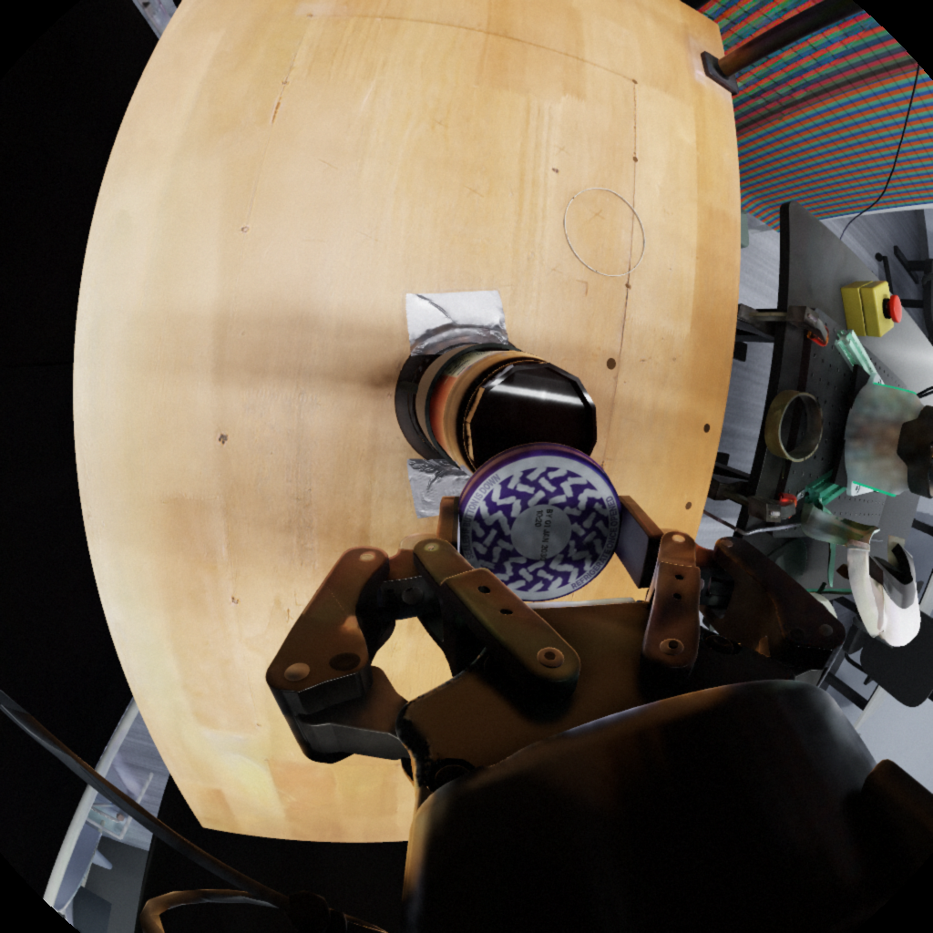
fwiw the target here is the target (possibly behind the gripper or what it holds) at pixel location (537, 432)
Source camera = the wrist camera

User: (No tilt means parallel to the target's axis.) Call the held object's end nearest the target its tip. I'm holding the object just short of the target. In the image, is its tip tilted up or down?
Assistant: Up

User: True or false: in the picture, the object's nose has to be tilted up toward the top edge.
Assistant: False

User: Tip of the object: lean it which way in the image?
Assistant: Left

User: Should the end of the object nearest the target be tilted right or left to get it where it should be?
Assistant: left

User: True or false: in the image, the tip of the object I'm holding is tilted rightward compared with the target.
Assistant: True

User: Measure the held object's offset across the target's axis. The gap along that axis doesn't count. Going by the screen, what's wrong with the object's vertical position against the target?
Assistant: It's low

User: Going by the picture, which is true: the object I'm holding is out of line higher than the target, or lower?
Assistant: lower

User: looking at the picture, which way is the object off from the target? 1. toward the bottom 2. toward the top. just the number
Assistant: 1

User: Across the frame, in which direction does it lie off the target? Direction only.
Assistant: left

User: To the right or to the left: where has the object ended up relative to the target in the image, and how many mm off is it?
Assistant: To the left, 6 mm

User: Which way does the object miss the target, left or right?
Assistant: left
